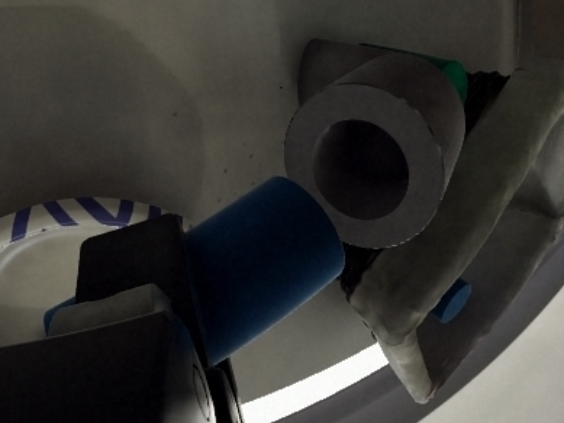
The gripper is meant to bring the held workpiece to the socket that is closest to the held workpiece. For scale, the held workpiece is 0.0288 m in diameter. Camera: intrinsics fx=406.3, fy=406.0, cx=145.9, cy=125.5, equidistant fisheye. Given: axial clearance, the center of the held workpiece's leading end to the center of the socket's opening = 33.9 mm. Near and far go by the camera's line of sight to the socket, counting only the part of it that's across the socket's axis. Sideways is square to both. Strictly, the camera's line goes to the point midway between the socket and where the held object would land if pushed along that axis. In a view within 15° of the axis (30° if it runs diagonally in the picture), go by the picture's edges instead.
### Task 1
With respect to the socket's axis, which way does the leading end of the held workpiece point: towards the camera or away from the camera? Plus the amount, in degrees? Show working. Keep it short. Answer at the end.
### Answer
If it were straight, the held workpiece would be seen about 43° from end-on
It's seen about 67° from end-on
Its back end leans 67 - 43 = 24° away from the camera, so its leading end points towards the camera
So: towards, 24°

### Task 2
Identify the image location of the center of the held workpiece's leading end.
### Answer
(303, 226)

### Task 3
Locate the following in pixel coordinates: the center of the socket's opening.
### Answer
(358, 171)

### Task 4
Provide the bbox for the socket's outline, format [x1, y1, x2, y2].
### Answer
[311, 119, 408, 220]

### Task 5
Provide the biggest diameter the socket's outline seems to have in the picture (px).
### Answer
106 px

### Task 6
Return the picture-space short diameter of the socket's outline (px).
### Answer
91 px

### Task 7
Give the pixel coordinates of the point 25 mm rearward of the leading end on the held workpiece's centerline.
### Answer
(216, 287)

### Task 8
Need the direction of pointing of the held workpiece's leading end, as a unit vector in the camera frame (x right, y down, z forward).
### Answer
[0.86, -0.47, 0.20]

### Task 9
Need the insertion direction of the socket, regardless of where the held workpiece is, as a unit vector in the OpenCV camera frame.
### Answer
[0.75, -0.31, 0.59]

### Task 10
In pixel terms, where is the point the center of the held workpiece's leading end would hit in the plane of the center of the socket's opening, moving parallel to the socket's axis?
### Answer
(357, 170)

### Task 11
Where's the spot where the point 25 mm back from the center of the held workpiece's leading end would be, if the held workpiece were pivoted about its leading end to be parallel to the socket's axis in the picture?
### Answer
(239, 286)
